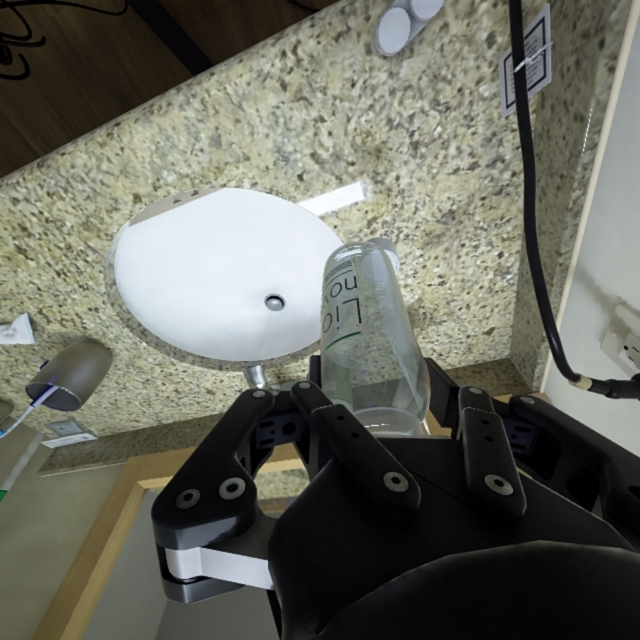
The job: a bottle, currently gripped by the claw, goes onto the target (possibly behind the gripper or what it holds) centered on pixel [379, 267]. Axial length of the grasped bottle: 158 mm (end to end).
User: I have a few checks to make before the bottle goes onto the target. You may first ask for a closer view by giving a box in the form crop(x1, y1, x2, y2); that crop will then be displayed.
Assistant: crop(250, 180, 440, 370)
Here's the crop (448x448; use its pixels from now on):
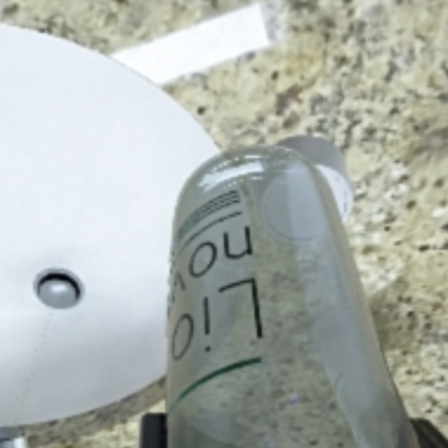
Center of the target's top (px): [305, 206]
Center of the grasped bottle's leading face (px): [252, 212]
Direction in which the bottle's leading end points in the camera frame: [0.02, -0.71, 0.71]
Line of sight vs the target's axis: 30.8°
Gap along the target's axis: 4.9 mm
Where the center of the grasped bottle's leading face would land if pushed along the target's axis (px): [251, 205]
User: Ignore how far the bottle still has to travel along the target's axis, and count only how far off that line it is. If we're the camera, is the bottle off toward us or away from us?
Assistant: toward us
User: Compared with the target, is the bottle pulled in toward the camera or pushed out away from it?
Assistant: Pulled in
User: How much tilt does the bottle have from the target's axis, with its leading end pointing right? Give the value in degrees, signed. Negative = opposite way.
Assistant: 1.3
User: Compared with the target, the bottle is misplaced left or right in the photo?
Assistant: Left
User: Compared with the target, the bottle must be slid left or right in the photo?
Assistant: Right
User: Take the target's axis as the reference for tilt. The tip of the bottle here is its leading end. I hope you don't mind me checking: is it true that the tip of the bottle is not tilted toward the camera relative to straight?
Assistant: No
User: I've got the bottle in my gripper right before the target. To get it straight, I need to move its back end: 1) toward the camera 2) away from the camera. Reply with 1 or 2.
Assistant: 1
